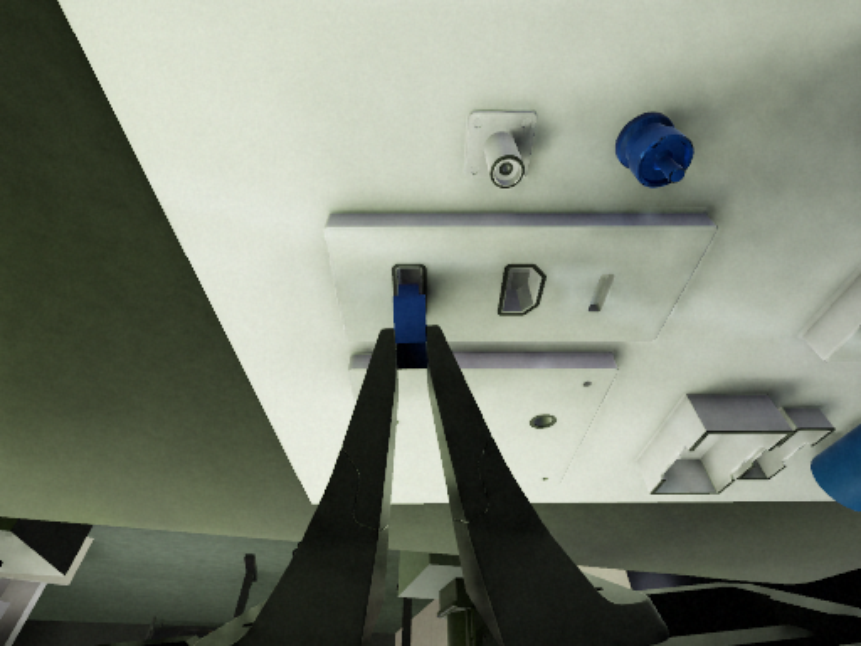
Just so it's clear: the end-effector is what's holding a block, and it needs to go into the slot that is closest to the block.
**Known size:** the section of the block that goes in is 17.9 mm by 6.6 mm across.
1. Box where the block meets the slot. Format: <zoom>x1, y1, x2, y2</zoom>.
<zoom>310, 230, 480, 400</zoom>
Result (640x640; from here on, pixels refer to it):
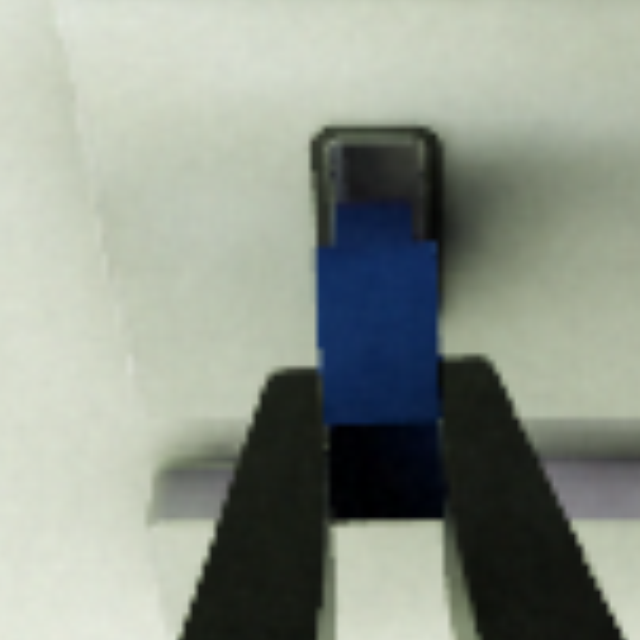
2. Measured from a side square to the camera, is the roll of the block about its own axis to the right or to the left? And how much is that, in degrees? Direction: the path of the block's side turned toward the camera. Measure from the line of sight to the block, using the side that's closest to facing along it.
1 degree right
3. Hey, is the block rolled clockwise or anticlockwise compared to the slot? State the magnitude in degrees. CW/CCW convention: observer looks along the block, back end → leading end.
0 degrees
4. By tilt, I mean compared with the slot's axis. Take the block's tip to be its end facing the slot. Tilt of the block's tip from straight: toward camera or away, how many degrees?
Away, 10°
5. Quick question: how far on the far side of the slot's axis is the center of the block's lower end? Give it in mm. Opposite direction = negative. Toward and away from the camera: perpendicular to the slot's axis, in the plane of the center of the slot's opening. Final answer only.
3.5
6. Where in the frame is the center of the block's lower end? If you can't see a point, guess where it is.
(374, 289)
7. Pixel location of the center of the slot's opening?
(379, 232)
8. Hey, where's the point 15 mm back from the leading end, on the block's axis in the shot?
(379, 389)
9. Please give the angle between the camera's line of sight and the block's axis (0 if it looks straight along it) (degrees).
32
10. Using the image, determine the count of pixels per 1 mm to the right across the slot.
11.3
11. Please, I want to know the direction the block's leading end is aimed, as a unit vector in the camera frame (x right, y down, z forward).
[-0.07, -0.56, 0.82]
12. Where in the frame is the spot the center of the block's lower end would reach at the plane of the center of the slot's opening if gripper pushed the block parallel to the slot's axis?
(375, 262)
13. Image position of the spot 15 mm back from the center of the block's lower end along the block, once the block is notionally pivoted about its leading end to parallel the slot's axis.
(368, 414)
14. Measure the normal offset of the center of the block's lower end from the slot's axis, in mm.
3.6
